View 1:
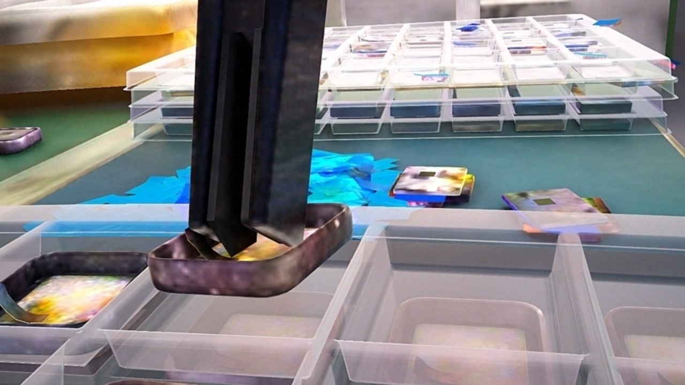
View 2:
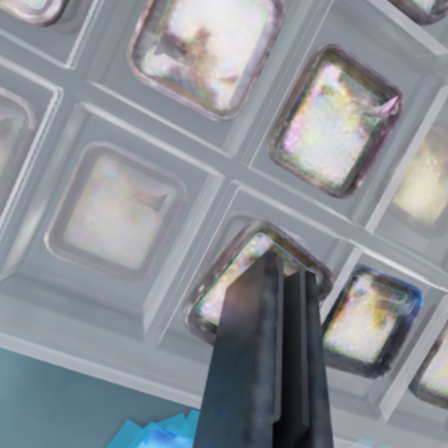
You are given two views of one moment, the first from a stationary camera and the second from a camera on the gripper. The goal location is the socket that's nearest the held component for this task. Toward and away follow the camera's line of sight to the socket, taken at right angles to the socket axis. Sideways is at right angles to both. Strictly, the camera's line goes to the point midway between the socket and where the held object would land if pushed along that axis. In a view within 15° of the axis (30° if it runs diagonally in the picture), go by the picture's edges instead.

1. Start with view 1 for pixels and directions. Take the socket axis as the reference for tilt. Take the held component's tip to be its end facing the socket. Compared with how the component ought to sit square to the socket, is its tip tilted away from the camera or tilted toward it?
Toward it
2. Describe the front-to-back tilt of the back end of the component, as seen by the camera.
Leaning away from the camera
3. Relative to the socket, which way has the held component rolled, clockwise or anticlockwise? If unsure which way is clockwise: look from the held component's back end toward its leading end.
clockwise
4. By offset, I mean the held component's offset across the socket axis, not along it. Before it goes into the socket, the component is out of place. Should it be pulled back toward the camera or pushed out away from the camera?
Pushed out
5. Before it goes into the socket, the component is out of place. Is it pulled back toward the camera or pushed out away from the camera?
Pulled back
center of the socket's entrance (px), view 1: [251, 270]
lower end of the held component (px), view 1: [259, 262]
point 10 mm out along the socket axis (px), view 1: [248, 234]
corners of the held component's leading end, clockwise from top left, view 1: [142, 294], [241, 232], [361, 233], [283, 302]
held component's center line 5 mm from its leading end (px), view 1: [256, 243]
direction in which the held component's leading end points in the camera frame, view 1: [0.13, 0.96, 0.25]
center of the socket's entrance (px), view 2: [259, 292]
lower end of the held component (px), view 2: [256, 289]
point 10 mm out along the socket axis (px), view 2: [265, 303]
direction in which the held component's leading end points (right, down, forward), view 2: [-0.30, -0.33, 0.90]
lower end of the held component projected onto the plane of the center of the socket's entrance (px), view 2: [254, 287]
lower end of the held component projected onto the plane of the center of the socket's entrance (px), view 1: [260, 272]
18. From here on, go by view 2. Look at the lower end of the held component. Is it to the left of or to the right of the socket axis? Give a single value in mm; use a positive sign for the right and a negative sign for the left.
-0.5
